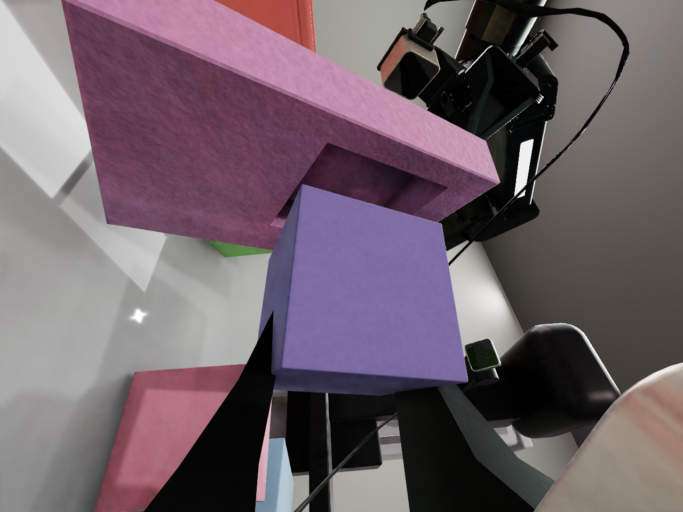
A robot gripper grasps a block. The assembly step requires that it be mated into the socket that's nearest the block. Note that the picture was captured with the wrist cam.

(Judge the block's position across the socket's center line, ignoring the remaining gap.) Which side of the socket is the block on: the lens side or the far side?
the lens side

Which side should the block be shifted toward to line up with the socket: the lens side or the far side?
the far side

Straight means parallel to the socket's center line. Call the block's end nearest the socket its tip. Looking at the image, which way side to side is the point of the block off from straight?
Right

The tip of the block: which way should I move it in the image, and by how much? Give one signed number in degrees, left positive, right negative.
5°

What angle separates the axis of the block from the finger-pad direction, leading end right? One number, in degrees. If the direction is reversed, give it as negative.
0

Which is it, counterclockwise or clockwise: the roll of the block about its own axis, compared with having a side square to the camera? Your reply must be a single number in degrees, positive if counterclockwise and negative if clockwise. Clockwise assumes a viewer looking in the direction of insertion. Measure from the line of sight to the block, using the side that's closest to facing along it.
-23

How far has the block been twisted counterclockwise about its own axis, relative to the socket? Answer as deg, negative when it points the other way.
8

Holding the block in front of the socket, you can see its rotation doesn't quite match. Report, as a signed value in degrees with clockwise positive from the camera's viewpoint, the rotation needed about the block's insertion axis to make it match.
+8 degrees

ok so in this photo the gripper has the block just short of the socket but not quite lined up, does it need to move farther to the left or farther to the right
farther to the right

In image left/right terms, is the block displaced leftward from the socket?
Yes

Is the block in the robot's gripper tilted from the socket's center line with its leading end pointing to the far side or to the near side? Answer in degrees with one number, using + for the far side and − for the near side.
5

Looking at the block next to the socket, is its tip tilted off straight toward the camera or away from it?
Its tip is tilted off away from the camera.

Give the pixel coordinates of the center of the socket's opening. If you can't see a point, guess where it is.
[355, 207]

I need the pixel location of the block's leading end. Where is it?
[347, 243]

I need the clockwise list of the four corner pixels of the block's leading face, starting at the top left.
[301, 182], [445, 223], [375, 279], [268, 259]

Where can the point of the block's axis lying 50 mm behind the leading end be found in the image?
[347, 358]

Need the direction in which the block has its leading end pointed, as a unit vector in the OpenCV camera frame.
[0.02, -0.87, 0.48]

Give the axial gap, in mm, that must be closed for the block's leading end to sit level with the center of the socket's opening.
21.4 mm

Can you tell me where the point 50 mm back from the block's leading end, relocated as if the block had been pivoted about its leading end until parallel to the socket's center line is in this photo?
[358, 359]
